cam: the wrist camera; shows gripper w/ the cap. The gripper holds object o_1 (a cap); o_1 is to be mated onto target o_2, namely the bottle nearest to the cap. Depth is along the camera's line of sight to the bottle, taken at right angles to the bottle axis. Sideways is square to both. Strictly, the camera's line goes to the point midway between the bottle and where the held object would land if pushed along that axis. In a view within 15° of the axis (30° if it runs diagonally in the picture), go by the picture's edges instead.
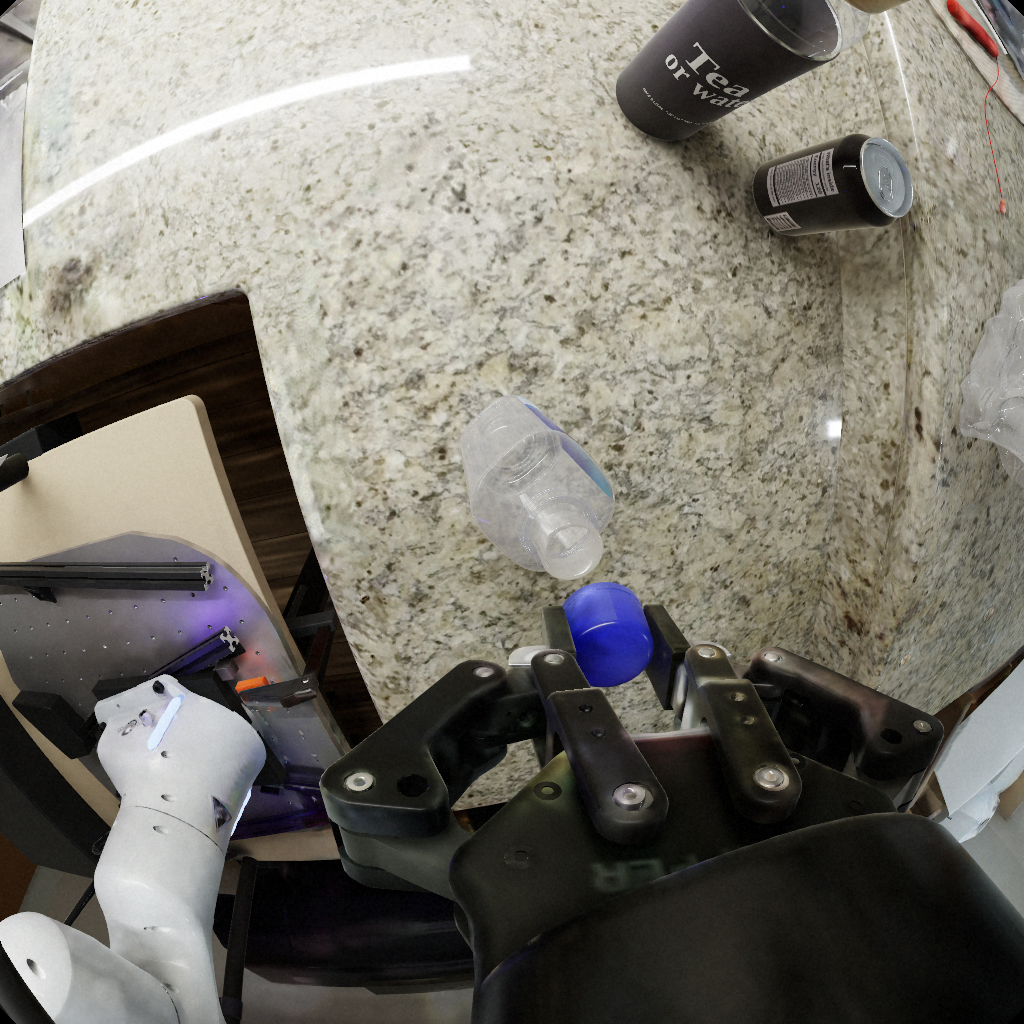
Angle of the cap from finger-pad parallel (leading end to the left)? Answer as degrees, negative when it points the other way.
0
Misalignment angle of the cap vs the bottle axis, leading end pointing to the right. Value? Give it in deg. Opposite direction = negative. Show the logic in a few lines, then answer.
Leading end at (600, 617)
20 mm back along its center line: (609, 652)
If it were straight, that would be at (618, 650)
The difference has a component of 9.0 px to the left
At about 3.04 px/mm, that's 9.0 / 3.04 = 3.0 mm
Its rear end leans asin(3.0 / 20) = 9° that way, so its leading end points to the right
Answer: 9
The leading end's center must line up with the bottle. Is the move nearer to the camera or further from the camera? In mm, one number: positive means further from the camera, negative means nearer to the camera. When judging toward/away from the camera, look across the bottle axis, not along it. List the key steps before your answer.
Leading end at (600, 617), bottle at (572, 552)
Gap along the axis ≈ 24.2 mm
Pushed straight on, it lands at (582, 584)
Its miss has a component of 32.7 px further from the camera
Scale that way ≈ 2.12 px/mm
Offset = 32.7 / 2.12 = 15.4 mm
Answer: -15.4
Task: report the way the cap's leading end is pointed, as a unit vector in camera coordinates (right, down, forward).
[0.00, -0.41, 0.91]
